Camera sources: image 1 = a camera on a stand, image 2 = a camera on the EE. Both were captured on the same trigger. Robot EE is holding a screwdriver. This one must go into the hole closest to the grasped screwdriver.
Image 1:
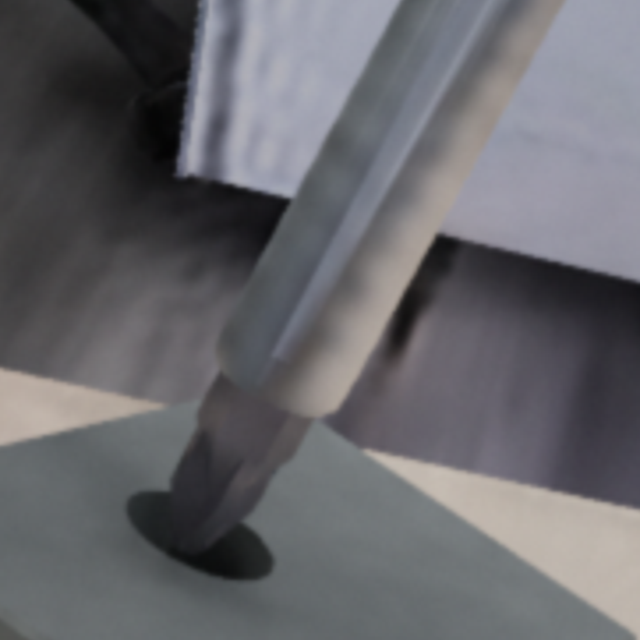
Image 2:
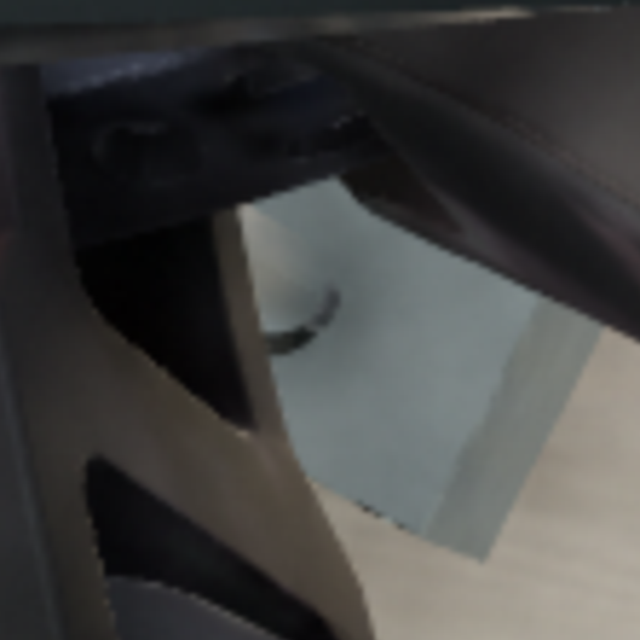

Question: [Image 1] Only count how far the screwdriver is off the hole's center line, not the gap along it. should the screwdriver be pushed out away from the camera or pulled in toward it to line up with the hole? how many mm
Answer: pushed out away from the camera, 6.0 mm

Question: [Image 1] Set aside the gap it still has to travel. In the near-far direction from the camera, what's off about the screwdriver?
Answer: It's too near the camera.

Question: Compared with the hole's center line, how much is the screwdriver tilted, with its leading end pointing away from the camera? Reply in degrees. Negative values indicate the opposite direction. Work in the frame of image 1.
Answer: -5.3
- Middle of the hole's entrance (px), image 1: [201, 534]
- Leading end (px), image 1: [184, 546]
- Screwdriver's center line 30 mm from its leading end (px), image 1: [377, 192]
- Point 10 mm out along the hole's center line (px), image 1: [260, 425]
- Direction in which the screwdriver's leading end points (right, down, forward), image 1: [-0.50, 0.86, 0.10]
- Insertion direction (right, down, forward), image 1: [-0.51, 0.84, 0.19]
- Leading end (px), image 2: [325, 308]
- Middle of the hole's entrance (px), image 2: [273, 298]
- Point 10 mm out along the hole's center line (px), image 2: [248, 282]
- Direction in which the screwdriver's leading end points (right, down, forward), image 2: [0.36, 0.30, 0.88]
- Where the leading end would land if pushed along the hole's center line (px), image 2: [328, 310]
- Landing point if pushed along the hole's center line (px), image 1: [176, 560]
